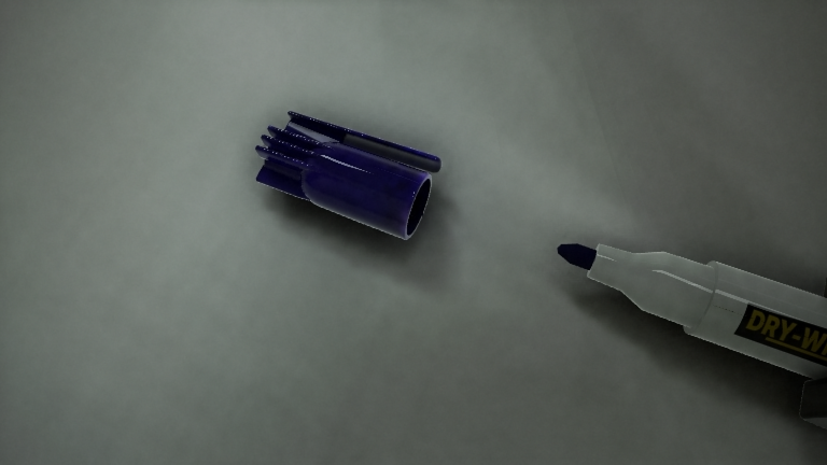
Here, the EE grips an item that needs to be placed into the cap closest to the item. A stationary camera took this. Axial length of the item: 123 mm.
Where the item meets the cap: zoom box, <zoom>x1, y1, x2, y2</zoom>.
<zoom>390, 20, 730, 360</zoom>
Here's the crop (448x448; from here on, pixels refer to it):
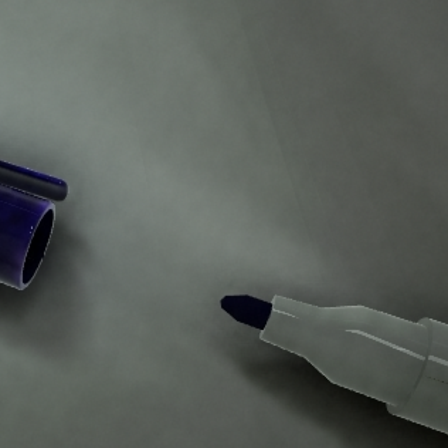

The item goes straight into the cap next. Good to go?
Yes. It's lined up and straight, so slide it straight in.

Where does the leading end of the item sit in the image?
[220, 300]

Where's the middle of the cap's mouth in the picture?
[37, 246]

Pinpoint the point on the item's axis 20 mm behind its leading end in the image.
[349, 345]

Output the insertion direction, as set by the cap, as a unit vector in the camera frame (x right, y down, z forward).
[-0.92, -0.34, 0.21]

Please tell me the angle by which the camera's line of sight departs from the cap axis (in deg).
78°

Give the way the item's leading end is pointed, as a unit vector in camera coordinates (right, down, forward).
[-0.92, -0.33, 0.22]

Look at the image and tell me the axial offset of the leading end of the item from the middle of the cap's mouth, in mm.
30.6 mm

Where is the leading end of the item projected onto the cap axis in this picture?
[215, 311]

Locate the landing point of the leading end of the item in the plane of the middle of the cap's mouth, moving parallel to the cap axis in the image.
[41, 235]
